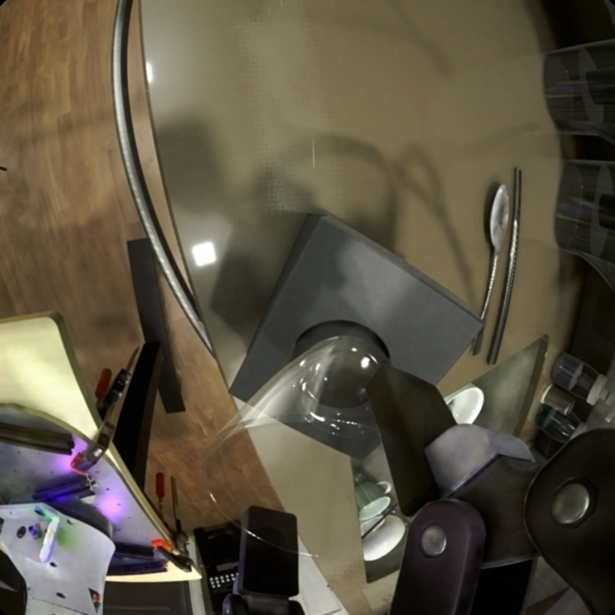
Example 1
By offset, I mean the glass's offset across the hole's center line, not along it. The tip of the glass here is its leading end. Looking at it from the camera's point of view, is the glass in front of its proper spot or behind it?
front
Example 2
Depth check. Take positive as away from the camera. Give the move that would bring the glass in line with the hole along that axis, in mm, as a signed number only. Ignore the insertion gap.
+1.8
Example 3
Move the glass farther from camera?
Yes
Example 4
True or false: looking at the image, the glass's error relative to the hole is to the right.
True
